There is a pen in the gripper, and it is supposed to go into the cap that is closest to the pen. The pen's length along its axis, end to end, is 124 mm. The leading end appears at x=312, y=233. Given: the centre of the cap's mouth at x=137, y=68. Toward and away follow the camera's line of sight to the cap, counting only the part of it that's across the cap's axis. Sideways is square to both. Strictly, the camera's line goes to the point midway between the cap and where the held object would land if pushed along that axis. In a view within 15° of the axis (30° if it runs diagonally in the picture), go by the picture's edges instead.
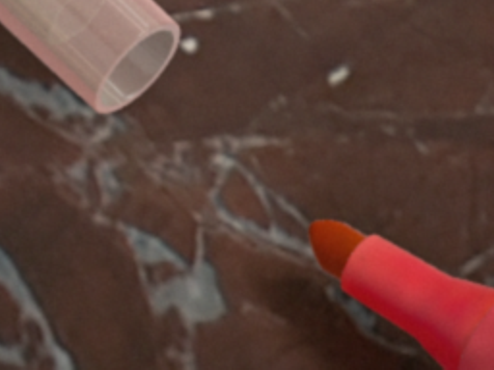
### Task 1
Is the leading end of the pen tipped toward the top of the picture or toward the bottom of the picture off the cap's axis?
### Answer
Down

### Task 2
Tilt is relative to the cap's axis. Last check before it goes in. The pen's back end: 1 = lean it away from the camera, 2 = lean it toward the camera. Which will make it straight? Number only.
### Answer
1

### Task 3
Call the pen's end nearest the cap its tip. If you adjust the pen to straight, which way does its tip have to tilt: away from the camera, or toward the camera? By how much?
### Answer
Toward the camera, 5 degrees

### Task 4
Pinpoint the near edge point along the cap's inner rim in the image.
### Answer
x=124, y=56

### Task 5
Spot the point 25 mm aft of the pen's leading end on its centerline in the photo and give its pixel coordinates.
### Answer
x=484, y=337

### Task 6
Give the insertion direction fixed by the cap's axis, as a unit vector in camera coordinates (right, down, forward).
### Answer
[-0.69, -0.62, 0.38]

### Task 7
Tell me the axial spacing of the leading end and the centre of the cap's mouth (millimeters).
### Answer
30.3 mm

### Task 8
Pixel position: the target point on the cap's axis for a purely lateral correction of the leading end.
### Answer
x=314, y=231

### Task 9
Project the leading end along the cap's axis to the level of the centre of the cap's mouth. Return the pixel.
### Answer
x=135, y=70
